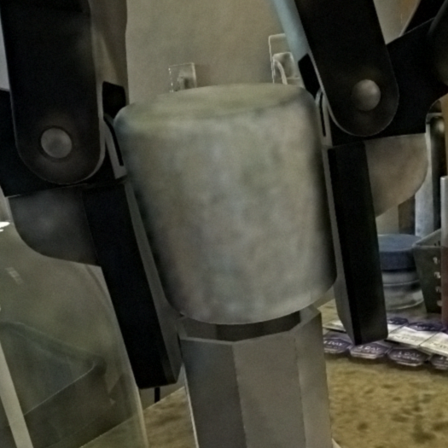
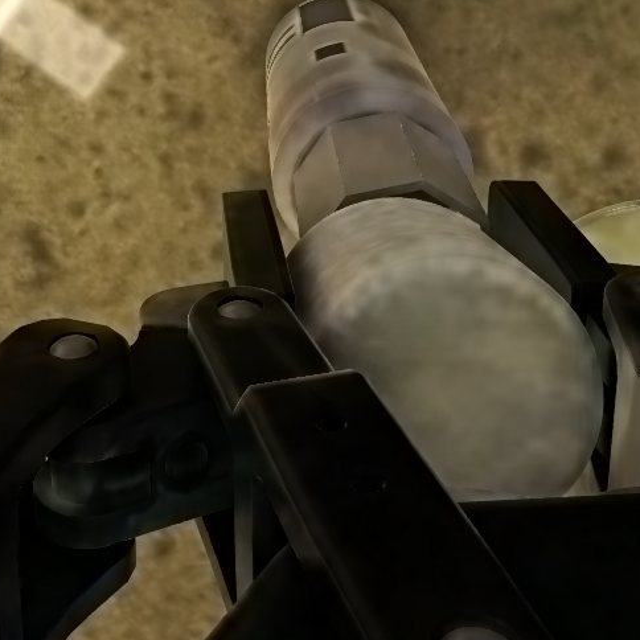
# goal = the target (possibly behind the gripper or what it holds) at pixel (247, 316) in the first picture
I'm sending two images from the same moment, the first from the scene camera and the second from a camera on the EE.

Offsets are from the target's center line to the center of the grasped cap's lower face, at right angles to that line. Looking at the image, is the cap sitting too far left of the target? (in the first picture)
No
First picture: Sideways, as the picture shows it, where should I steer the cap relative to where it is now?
Further left
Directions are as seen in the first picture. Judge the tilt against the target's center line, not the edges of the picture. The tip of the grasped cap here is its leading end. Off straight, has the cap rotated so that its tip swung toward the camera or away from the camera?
Away from the camera
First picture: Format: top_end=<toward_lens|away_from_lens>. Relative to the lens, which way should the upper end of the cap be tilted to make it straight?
top_end=away_from_lens
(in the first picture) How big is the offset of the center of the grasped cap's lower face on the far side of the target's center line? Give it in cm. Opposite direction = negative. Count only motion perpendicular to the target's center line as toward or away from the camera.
0.31
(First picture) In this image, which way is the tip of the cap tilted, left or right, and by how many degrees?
Right, 4 degrees
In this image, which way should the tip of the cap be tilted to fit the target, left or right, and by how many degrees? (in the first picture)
Left, 4 degrees
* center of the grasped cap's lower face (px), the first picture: (254,283)
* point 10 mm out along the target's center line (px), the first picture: (241,269)
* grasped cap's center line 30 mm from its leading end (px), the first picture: (225,136)
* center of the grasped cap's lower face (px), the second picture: (390,312)
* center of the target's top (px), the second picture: (401,273)
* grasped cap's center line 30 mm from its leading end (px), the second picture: (439,384)
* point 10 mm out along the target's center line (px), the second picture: (411,305)
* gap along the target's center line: 0.60 cm
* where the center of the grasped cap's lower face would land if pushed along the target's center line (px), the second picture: (385,292)
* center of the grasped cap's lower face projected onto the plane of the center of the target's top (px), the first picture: (258,310)
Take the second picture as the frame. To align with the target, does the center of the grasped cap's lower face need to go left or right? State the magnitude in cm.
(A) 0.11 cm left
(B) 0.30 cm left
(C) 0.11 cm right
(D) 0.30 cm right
D
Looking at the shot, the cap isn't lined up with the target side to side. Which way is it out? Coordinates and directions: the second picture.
Left
